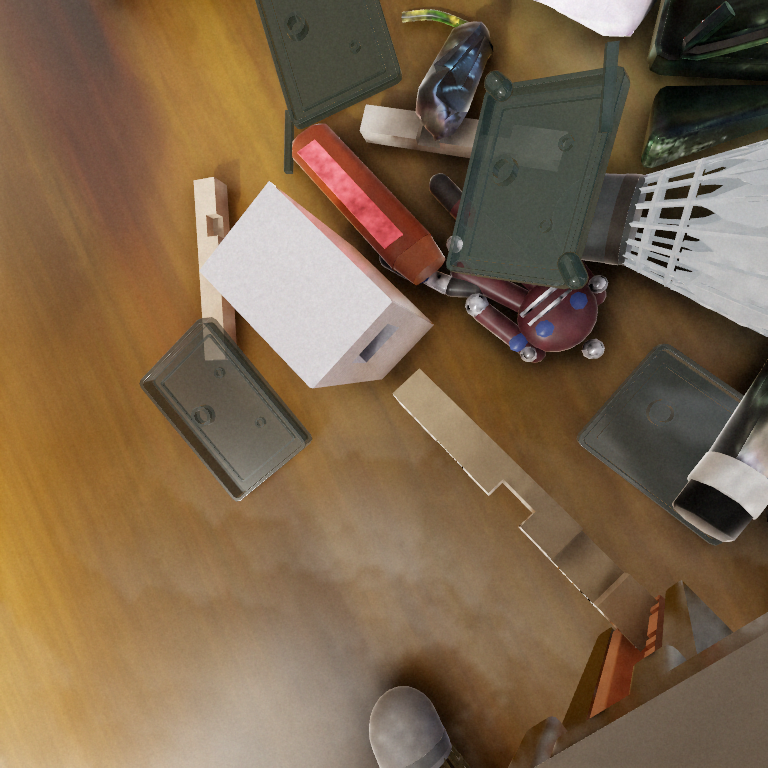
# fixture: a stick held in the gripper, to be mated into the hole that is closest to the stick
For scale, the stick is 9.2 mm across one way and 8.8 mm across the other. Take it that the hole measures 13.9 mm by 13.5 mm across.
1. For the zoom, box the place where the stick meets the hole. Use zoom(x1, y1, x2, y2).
zoom(260, 270, 480, 490)
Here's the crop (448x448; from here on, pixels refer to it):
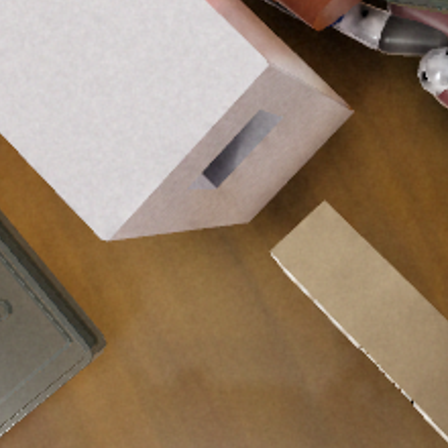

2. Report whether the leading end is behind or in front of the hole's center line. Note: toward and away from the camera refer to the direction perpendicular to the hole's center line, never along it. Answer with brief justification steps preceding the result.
Leading end at [303, 236], hole at [237, 151]
Gap along the axis ≈ 15.1 mm
Pushed straight in, it lands at [220, 153]
Its miss has a component of 10.4 px toward the viewer
Scale that way ≈ 1.7 px/mm
Offset = 10.4 / 1.7 = 6.1 mm
Answer: In front

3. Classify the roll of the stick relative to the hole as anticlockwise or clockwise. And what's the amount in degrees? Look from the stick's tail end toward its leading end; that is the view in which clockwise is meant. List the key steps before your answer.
Across its leading end, its midline runs from [276, 261] to [329, 211]
Matched to the hole, that would run from [279, 262] to [327, 209]
So it's rolled about 15° clockwise
Answer: Clockwise, 15°

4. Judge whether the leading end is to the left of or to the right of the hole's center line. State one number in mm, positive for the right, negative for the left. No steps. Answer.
-1.7

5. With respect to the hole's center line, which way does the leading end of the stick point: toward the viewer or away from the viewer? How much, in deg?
Away, 13°

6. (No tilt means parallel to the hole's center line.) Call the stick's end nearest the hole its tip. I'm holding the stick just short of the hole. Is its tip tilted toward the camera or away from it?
Away from the camera.

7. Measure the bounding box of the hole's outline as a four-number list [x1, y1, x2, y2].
[186, 109, 283, 188]

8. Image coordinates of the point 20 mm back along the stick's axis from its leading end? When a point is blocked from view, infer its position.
[415, 350]

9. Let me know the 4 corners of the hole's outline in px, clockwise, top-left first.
[260, 109], [283, 117], [216, 188], [186, 188]
